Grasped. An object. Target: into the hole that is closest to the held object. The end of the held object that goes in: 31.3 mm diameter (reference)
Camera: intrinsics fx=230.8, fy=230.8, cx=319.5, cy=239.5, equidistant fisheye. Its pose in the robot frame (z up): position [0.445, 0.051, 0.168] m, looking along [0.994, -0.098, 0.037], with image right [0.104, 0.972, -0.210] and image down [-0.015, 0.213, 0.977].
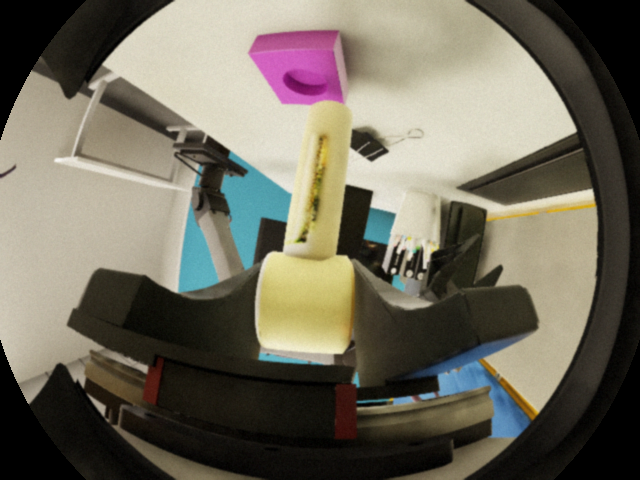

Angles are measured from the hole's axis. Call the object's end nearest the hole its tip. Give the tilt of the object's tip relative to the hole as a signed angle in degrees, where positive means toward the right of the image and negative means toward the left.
-6°
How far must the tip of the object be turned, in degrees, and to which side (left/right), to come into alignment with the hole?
6 degrees, right
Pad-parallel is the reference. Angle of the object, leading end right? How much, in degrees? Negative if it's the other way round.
4
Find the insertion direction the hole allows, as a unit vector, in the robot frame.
[0.00, 0.00, -1.00]
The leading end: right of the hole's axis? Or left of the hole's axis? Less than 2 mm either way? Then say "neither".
right
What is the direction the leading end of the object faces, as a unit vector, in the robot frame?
[0.07, -0.12, -0.99]
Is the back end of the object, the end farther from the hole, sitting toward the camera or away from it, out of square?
Toward the camera
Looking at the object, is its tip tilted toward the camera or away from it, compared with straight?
away
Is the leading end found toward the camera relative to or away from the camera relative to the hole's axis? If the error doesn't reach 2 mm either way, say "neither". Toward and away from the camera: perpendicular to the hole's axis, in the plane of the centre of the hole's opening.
toward
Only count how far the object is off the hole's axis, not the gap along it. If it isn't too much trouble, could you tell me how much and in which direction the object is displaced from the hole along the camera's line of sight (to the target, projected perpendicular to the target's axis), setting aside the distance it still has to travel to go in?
7.6 mm toward the camera
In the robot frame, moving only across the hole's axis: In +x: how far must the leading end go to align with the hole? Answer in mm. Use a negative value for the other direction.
1.6
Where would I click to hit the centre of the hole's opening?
[305, 83]
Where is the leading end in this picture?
[330, 111]
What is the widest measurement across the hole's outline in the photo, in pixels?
46 px
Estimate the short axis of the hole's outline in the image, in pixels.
25 px
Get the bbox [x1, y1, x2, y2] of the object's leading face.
[309, 99, 351, 122]
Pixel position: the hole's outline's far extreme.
[303, 94]
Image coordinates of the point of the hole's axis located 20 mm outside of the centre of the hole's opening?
[298, 104]
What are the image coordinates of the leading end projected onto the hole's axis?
[297, 108]
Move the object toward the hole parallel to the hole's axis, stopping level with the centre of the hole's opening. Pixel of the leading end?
[336, 85]
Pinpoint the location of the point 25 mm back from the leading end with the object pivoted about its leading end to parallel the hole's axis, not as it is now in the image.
[322, 142]
